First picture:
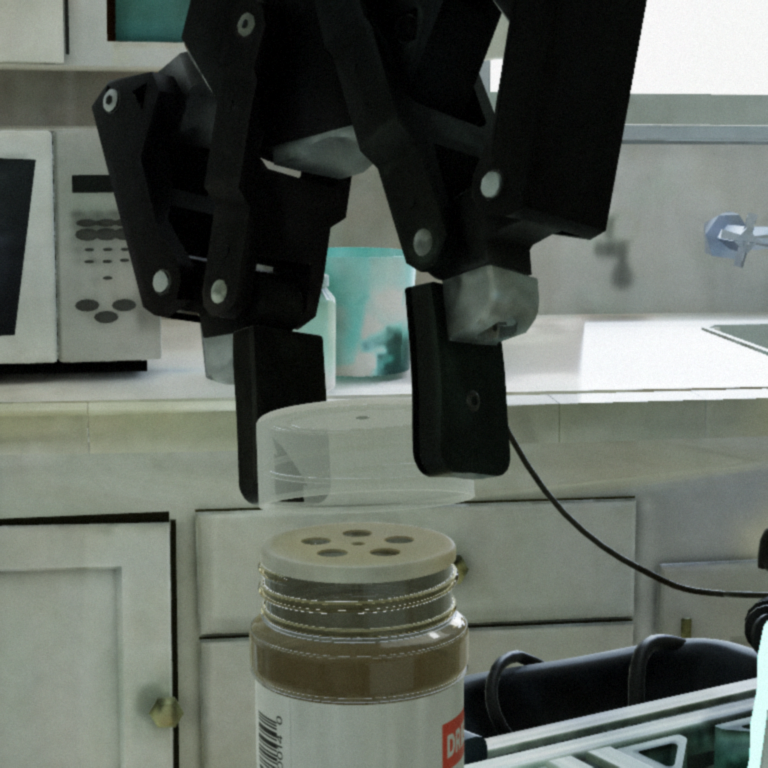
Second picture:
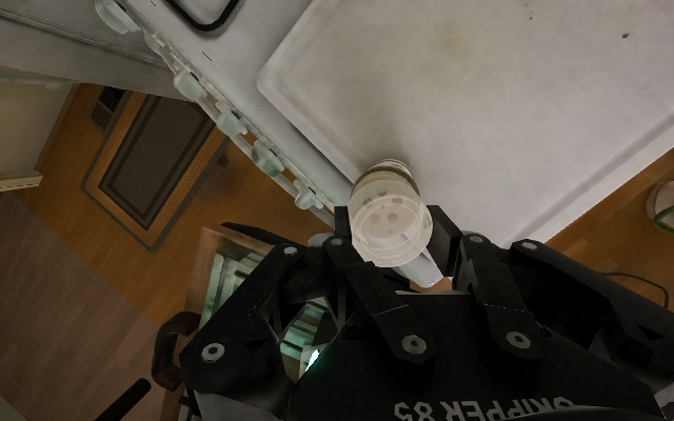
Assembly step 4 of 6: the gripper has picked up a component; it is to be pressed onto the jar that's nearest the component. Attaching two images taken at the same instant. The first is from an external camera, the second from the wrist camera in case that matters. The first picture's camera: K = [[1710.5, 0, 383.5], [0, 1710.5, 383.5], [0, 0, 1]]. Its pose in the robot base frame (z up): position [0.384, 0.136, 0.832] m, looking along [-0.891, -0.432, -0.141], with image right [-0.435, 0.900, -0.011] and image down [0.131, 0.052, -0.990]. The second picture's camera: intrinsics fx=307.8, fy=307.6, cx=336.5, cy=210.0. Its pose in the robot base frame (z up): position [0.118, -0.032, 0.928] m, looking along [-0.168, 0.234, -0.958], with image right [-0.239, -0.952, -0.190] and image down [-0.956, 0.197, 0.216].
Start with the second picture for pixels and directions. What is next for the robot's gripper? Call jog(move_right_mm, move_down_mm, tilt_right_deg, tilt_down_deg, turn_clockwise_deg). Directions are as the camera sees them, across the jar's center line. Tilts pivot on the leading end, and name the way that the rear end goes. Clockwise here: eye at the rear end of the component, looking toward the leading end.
jog(-1.1, -4.2, -13, -12, 0)
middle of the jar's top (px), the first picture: (358, 542)
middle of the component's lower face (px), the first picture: (366, 502)
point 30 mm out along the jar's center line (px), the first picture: (356, 395)
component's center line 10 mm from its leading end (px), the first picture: (364, 453)
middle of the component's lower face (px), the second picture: (383, 216)
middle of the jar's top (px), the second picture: (382, 206)
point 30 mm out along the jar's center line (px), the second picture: (379, 219)
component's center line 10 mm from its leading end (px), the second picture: (387, 225)
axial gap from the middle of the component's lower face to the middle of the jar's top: 7.4 mm
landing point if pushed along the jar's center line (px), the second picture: (384, 213)
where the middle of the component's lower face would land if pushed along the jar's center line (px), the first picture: (367, 538)
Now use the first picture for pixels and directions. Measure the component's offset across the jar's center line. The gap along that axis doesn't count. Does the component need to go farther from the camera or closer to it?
Closer to the camera, by 3.9 mm.
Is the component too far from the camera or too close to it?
Too far from the camera, by 3.9 mm.
